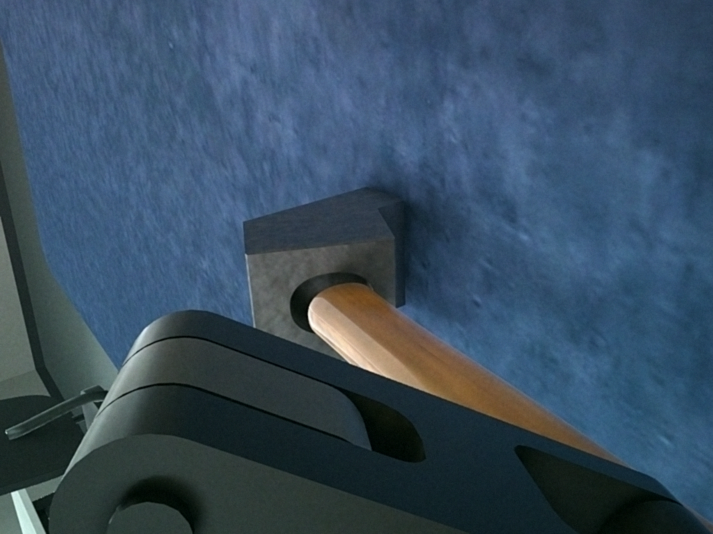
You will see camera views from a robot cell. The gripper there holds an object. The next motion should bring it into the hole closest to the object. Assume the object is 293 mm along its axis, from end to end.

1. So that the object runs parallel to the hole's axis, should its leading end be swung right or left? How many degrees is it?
13 degrees right

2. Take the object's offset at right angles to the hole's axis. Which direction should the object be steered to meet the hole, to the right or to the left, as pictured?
It should be steered to the left.

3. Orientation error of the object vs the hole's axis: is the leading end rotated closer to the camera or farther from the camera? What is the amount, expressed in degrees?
7 degrees farther

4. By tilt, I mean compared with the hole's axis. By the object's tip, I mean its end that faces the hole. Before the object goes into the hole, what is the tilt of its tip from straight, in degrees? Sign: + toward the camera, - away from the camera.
-7°
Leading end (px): (341, 309)
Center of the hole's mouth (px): (332, 303)
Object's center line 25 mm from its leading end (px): (365, 329)
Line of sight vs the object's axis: 25 degrees
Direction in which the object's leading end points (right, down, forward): [-0.34, -0.22, 0.91]
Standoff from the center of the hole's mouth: 5 mm
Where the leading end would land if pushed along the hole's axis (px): (339, 302)
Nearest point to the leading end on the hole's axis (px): (334, 310)
